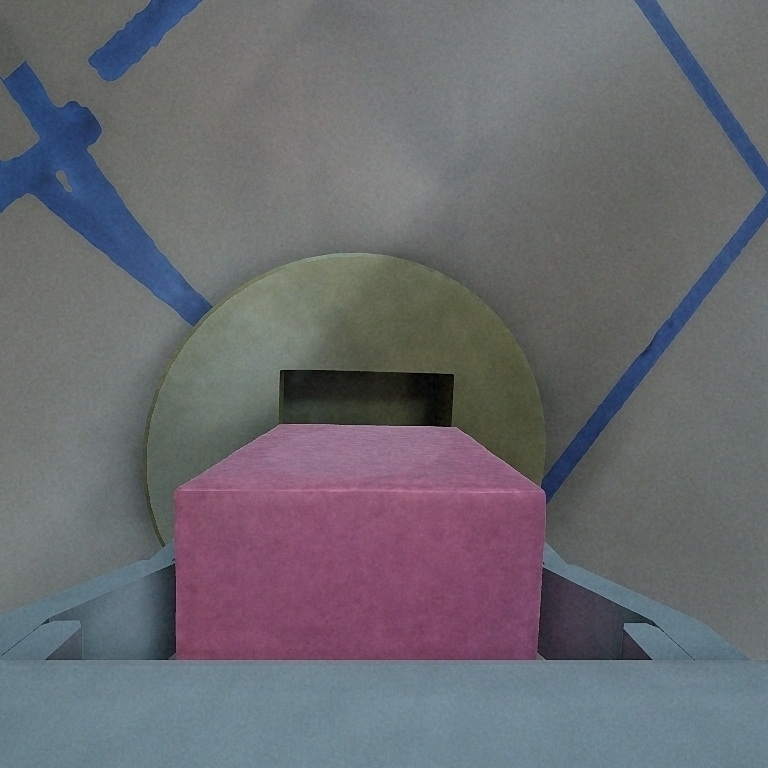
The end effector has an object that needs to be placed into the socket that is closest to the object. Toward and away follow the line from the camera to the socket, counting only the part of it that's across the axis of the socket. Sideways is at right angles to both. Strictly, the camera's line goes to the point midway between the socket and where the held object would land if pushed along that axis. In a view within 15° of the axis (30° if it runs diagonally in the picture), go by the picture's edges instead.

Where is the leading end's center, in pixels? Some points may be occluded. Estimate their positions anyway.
[365, 512]

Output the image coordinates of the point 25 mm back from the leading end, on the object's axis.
[363, 554]

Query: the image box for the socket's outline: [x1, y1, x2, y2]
[275, 368, 454, 550]

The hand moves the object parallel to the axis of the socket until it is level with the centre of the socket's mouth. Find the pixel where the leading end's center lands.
[363, 503]

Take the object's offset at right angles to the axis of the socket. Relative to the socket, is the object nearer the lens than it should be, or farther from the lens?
Farther

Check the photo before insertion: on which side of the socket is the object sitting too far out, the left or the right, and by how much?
The left, 7.5 mm

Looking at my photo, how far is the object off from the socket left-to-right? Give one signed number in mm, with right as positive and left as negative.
-7.5 mm

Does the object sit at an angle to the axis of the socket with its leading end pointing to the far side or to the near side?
Far side

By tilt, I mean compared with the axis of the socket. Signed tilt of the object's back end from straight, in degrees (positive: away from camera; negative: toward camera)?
-4°

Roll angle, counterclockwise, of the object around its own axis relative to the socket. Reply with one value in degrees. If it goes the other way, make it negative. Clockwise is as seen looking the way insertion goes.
0

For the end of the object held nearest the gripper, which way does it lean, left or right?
left

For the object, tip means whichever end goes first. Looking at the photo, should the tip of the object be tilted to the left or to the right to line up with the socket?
To the left.
